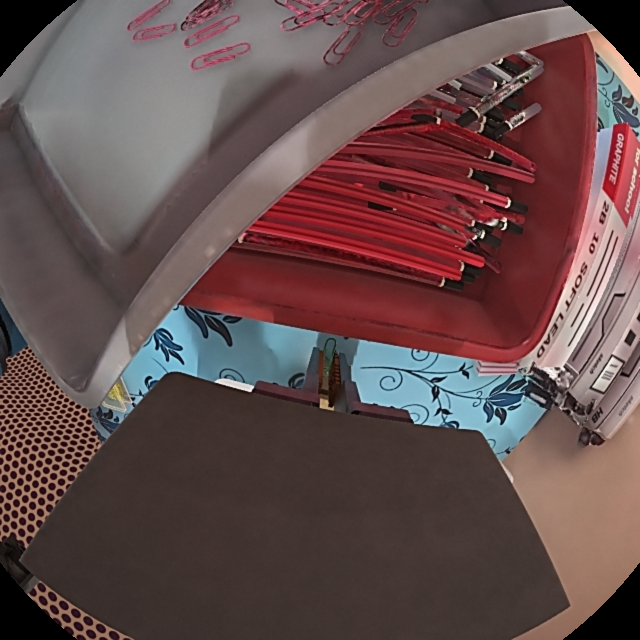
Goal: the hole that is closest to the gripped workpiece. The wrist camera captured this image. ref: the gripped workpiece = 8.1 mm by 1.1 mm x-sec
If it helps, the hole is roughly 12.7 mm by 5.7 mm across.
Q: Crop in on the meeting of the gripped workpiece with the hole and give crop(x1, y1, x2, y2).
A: crop(260, 340, 360, 440)
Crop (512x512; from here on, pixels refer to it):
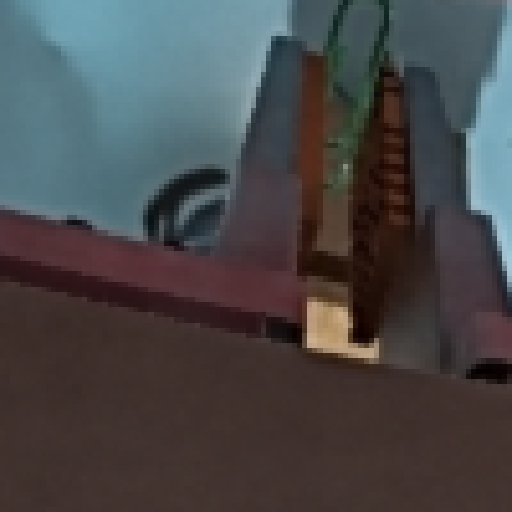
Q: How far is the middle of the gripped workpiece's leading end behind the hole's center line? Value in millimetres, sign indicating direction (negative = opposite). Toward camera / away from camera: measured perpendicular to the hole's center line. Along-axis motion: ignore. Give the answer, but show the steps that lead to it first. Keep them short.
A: Leading end at (312, 191), hole at (329, 266)
Gap along the axis ≈ 17.1 mm
Pushed straight in, it lands at (278, 285)
Its miss has a component of 35.3 px toward the viewer
Scale that way ≈ 4.63 px/mm
Offset = 35.3 / 4.63 = 7.6 mm
Answer: -7.6
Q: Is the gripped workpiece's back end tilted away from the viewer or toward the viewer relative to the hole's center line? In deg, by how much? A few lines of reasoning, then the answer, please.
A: If it were straight, the gripped workpiece would be seen about 53° from end-on
It's seen about 59° from end-on
Its back end leans 59 - 53 = 6° away from the viewer, so its leading end points toward the viewer
Answer: 6° away
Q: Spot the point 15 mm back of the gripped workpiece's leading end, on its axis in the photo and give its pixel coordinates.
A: (344, 93)
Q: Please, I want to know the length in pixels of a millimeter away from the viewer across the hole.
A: 4.5
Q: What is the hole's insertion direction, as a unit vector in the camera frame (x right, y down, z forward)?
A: [-0.26, 0.86, 0.43]
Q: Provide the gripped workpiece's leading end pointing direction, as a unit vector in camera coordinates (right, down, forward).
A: [-0.27, 0.90, 0.34]
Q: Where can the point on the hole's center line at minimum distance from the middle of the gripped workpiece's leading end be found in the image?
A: (364, 174)
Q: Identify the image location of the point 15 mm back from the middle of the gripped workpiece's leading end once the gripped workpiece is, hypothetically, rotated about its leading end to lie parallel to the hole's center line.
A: (344, 99)
